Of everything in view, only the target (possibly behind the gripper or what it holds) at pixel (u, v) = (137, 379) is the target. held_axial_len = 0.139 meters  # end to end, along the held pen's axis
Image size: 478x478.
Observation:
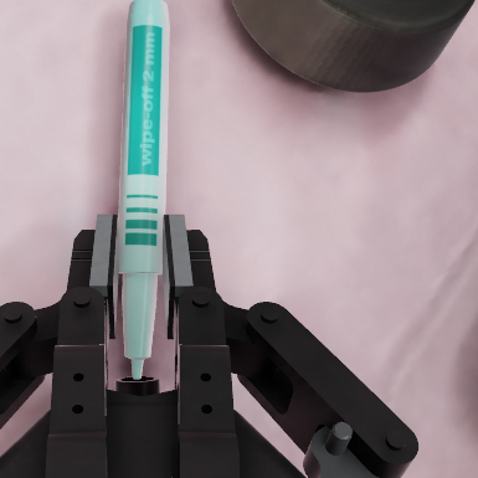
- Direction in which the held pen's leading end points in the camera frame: [-0.03, 1.00, -0.05]
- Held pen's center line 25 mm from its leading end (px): (139, 307)
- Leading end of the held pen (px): (136, 379)
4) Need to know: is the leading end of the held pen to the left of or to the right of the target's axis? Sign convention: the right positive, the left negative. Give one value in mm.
-0.2
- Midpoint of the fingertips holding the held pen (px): (141, 249)
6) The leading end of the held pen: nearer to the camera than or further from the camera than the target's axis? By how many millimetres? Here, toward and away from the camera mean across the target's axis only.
Can't tell exactly from this view: somewhere between 15.0 mm nearer and 1.0 mm nearer. A closer look or another angle would help.
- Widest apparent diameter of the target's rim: 34 px
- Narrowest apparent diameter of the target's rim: 5 px
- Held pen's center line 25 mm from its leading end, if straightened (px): (134, 307)
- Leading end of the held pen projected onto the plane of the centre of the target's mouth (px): (136, 381)
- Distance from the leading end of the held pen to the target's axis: 7.0 mm
